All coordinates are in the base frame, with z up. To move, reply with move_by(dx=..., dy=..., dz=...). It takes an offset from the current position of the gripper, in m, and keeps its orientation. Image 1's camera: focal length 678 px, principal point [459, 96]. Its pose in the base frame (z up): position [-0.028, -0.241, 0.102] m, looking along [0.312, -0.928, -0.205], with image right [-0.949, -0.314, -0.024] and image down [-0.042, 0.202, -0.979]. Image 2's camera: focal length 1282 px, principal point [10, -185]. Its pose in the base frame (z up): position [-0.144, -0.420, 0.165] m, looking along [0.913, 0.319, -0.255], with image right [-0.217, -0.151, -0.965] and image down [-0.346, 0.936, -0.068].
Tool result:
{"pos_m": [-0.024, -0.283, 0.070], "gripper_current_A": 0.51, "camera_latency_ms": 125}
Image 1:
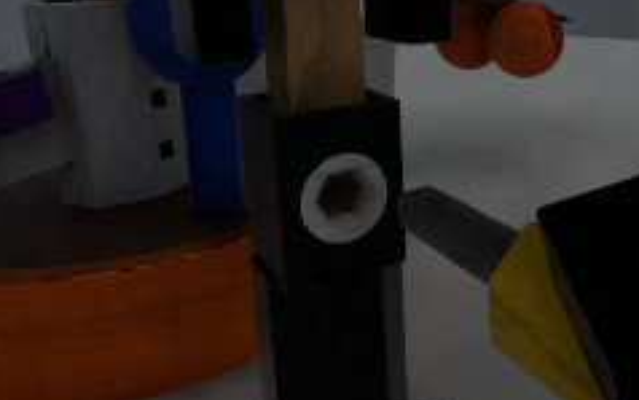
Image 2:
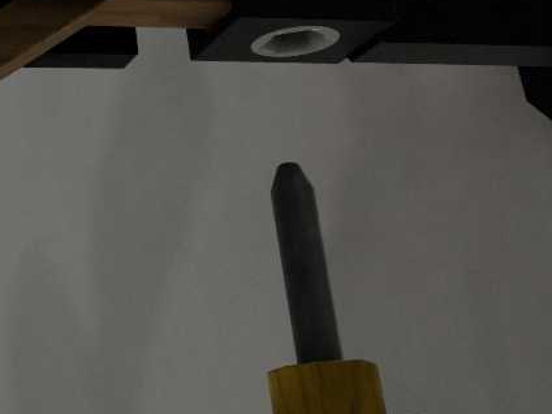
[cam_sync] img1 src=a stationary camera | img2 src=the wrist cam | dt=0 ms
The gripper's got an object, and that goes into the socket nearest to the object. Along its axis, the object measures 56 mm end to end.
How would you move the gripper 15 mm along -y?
move_by(dx=0.000, dy=-0.015, dz=0.000)
